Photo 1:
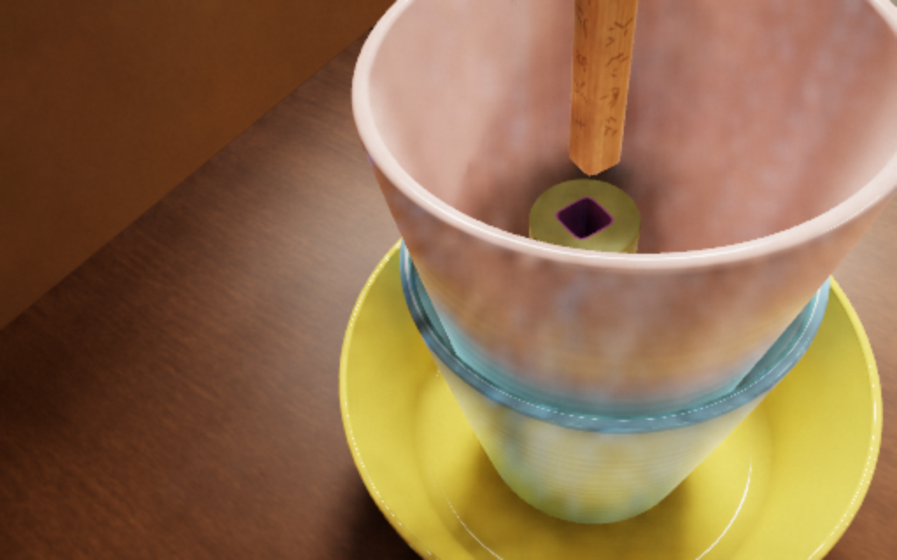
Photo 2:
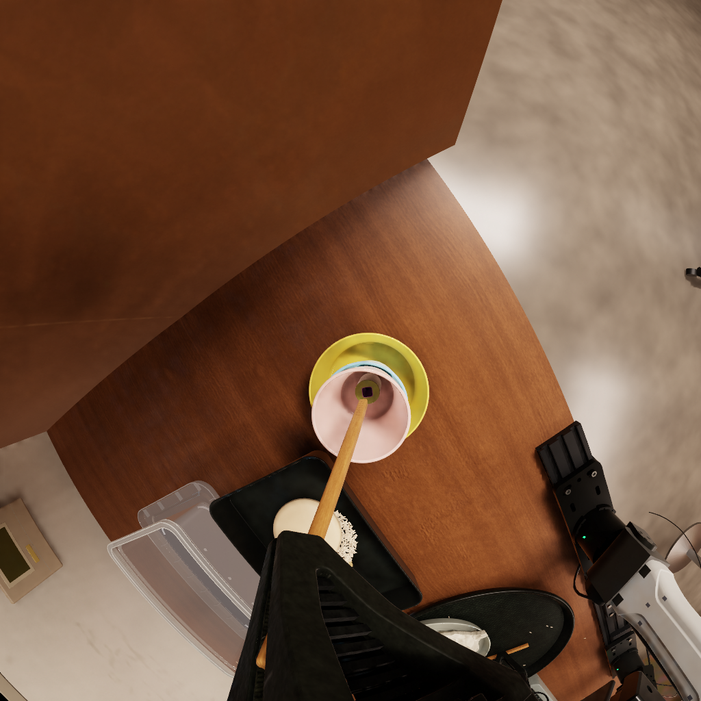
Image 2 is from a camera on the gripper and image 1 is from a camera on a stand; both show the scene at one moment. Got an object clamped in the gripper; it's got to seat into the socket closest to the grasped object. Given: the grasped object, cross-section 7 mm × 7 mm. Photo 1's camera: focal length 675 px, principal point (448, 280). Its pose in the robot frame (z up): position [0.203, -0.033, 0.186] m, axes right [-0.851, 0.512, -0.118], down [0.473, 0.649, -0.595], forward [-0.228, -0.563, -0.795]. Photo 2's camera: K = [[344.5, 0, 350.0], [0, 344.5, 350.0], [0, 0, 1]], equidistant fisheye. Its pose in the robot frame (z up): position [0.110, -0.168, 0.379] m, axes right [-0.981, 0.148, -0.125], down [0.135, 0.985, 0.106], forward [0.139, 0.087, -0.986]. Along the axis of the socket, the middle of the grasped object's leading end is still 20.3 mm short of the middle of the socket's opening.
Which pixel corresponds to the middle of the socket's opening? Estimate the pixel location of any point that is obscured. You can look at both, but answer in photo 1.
(584, 217)
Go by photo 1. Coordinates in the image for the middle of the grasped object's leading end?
(593, 159)
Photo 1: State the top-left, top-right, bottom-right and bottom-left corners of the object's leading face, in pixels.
(565, 155), (599, 140), (622, 164), (587, 179)
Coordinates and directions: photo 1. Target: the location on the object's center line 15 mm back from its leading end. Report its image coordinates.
(599, 88)
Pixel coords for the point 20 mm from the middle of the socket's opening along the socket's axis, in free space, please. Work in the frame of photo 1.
(589, 142)
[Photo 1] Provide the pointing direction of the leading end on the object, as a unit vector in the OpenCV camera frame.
[0.12, 0.60, 0.79]
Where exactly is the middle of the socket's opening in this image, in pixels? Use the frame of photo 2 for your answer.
(367, 392)
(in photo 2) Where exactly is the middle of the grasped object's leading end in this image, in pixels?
(363, 402)
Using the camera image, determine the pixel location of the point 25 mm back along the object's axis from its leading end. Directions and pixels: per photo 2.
(360, 411)
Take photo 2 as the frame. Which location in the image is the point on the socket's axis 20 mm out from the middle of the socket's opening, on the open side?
(365, 397)
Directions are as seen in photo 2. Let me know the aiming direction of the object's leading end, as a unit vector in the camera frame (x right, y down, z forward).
[0.12, -0.11, 0.99]
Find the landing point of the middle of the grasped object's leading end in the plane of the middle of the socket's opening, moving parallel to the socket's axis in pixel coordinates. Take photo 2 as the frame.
(365, 397)
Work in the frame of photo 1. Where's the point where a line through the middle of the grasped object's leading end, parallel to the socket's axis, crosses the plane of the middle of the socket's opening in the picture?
(588, 235)
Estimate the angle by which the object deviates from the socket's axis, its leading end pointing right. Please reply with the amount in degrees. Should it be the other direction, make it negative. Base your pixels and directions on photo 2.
-0.1
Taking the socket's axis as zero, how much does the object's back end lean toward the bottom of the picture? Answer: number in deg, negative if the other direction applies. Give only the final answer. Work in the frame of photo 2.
0.0
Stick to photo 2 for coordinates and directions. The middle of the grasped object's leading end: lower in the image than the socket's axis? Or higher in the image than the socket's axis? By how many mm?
5 mm lower
